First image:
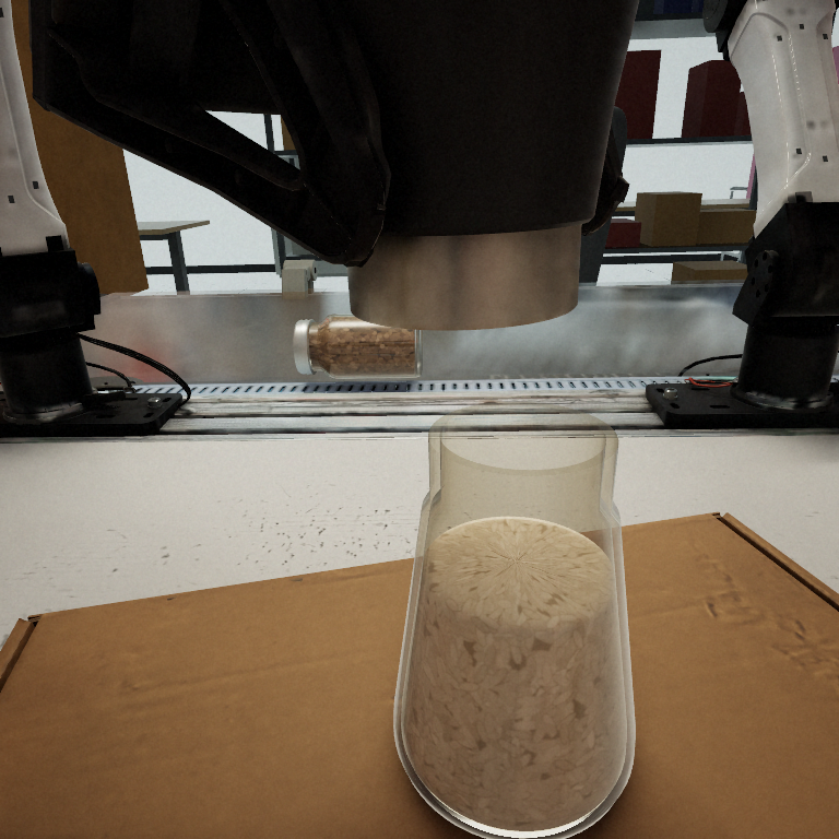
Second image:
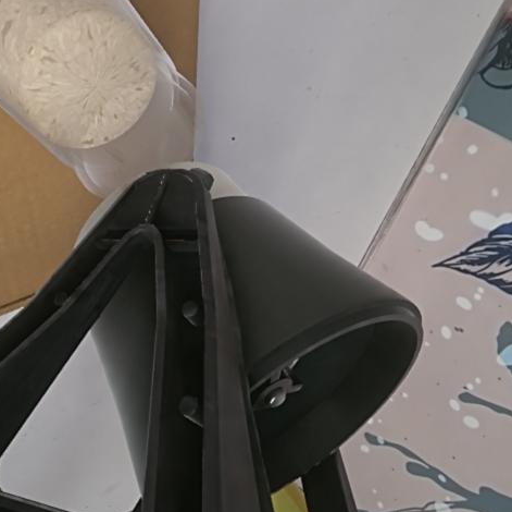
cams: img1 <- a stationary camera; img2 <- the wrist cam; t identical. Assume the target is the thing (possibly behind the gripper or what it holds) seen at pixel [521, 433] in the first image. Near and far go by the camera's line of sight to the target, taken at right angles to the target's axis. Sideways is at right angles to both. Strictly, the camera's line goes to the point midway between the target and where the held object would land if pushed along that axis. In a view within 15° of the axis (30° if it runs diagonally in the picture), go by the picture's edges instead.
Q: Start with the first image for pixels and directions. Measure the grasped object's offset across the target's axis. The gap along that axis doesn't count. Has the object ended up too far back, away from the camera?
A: Yes
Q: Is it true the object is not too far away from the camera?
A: No
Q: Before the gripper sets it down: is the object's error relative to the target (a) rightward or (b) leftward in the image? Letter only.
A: b
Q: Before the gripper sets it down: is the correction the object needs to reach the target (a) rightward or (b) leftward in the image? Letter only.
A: a
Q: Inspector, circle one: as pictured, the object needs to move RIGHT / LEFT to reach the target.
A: Right
